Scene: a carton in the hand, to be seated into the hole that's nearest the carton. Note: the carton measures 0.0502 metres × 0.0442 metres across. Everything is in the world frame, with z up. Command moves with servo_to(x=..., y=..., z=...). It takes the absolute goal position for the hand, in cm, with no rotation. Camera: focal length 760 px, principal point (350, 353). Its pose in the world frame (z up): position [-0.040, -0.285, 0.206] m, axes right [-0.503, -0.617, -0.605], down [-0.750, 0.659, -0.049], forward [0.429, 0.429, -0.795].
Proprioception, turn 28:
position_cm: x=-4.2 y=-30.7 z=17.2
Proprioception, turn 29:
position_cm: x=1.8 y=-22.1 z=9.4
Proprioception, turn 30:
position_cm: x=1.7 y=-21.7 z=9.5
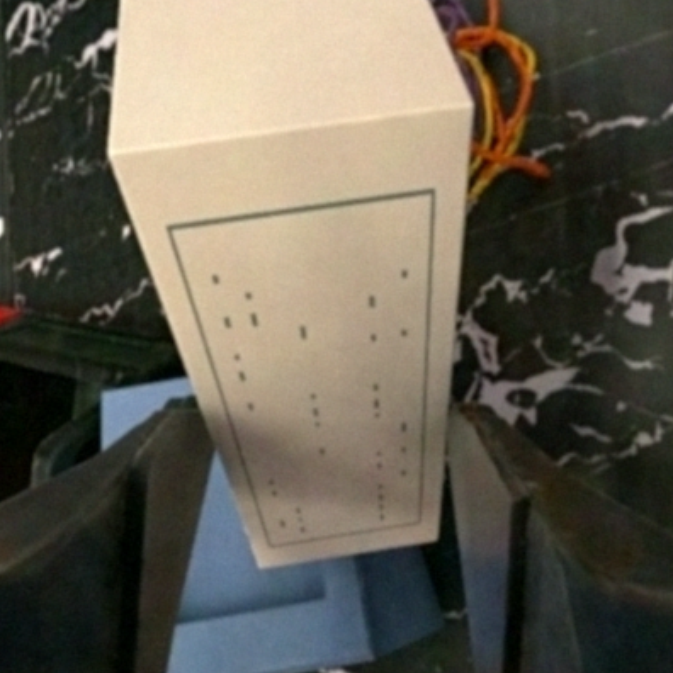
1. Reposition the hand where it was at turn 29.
servo_to(x=1.8, y=-22.1, z=9.4)

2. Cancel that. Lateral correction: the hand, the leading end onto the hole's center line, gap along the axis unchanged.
servo_to(x=2.5, y=-19.3, z=11.4)
